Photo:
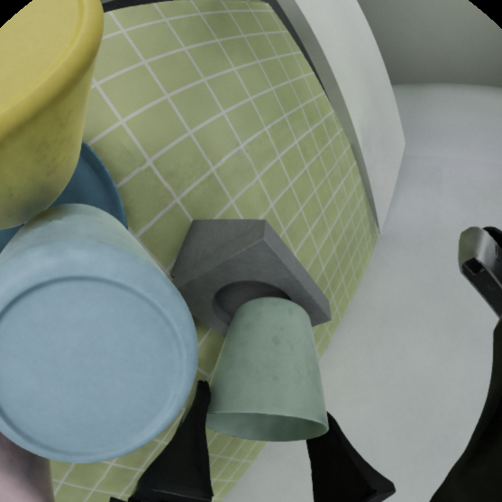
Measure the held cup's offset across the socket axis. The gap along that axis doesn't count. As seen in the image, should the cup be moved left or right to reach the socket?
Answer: Left
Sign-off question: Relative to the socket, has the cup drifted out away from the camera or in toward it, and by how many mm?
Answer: Out away from the camera, 5.5 mm
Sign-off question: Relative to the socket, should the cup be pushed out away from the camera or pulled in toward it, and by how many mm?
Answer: In toward the camera, 5.5 mm
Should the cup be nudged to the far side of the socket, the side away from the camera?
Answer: No
